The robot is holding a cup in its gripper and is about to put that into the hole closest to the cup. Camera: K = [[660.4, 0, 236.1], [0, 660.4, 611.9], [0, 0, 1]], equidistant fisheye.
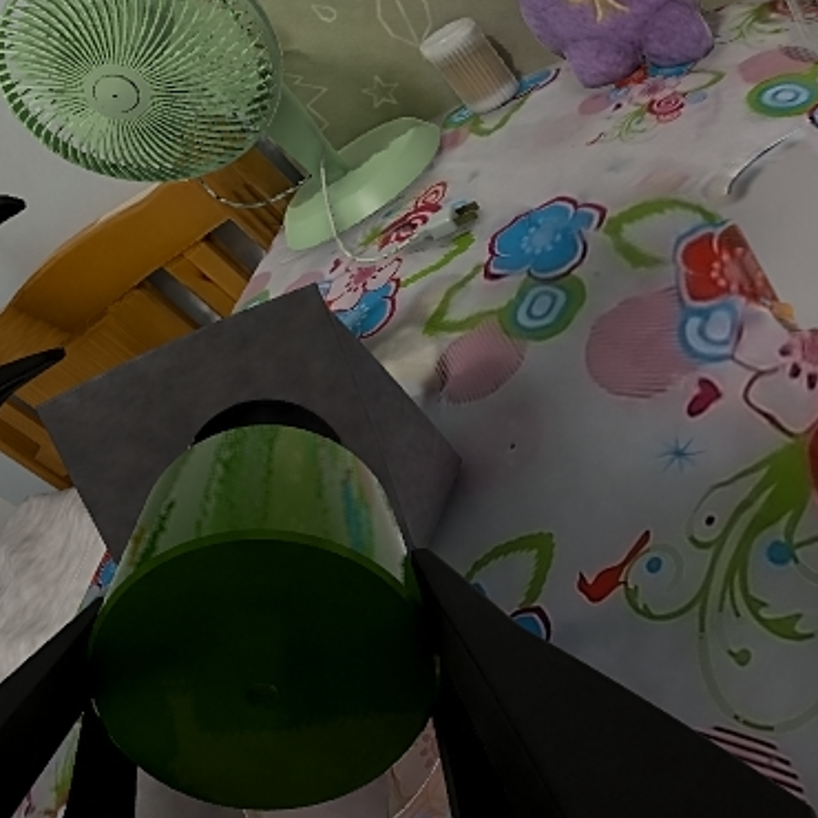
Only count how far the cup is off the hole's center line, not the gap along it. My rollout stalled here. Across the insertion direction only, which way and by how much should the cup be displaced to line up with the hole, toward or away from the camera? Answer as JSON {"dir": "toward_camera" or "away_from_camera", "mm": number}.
{"dir": "away_from_camera", "mm": 6.7}
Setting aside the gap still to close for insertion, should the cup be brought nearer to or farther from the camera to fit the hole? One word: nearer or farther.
farther
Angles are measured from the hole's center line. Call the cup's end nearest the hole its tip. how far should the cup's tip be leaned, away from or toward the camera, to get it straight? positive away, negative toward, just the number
+5.4°
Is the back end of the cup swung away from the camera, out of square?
Yes
